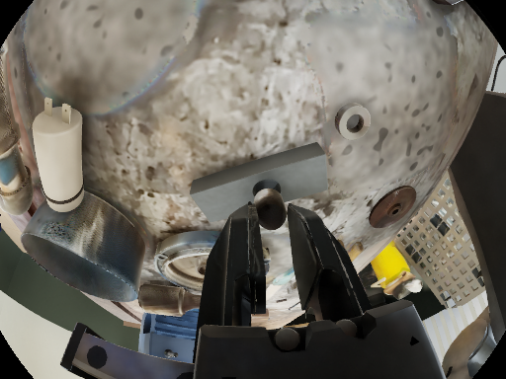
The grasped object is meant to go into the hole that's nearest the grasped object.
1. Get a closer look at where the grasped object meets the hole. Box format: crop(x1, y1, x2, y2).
crop(230, 140, 330, 240)
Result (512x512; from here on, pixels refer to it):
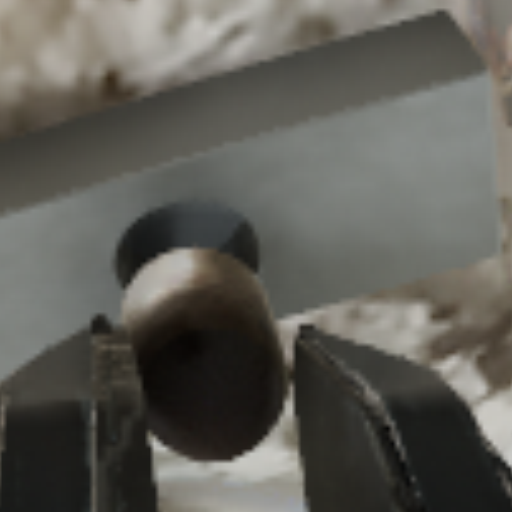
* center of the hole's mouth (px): x=188, y=261
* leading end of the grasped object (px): x=195, y=319
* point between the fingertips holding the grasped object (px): x=203, y=345
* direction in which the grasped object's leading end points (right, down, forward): [-0.01, -0.39, 0.92]
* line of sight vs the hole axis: 43°
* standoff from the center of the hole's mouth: 9.2 mm
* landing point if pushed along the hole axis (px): x=184, y=263
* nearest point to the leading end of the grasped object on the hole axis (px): x=199, y=317
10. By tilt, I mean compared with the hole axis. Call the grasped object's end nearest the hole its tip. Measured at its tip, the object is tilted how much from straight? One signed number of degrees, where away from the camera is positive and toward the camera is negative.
+19°
